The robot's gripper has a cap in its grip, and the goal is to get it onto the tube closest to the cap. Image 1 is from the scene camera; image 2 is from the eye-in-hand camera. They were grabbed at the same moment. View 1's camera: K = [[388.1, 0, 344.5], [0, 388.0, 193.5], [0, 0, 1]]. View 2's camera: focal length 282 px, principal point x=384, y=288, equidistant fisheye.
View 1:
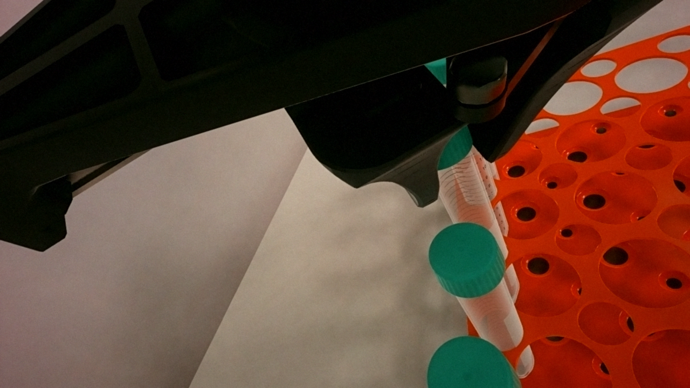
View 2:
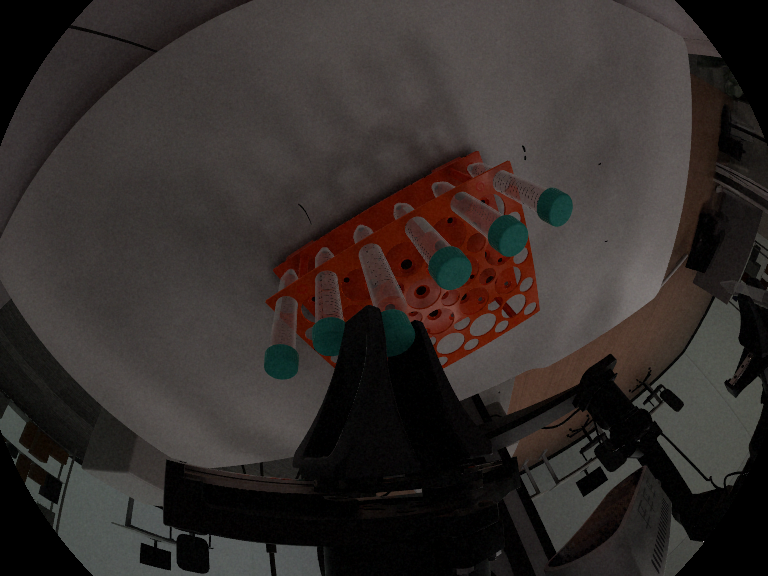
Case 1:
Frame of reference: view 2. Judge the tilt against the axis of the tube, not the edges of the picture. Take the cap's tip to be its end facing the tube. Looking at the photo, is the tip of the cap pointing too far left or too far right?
It's pointing too far left.
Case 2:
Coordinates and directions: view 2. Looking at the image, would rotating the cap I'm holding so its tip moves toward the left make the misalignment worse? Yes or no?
Yes
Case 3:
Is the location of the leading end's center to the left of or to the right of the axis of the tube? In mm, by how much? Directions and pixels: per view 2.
4.6 mm left
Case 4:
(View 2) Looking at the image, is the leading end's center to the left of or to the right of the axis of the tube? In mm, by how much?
4.6 mm left
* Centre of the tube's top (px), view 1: x=449, y=163
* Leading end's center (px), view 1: x=440, y=149
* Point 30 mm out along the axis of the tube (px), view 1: x=422, y=98
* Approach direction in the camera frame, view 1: [0.46, 0.62, 0.64]
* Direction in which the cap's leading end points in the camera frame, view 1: [0.42, 0.69, 0.59]
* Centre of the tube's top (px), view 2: x=391, y=308
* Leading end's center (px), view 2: x=388, y=327
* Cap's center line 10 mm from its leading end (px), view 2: x=394, y=340
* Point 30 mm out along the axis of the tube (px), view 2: x=407, y=349
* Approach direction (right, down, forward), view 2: [-0.21, -0.54, 0.81]
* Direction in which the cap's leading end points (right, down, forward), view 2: [-0.30, -0.52, 0.80]
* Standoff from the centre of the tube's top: 11.6 mm
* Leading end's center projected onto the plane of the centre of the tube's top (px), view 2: x=383, y=312
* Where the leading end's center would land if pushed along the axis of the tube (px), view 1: x=450, y=172
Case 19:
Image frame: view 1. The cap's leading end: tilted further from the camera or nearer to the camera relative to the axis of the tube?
Nearer
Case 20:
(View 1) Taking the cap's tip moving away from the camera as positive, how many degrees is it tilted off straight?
-5°
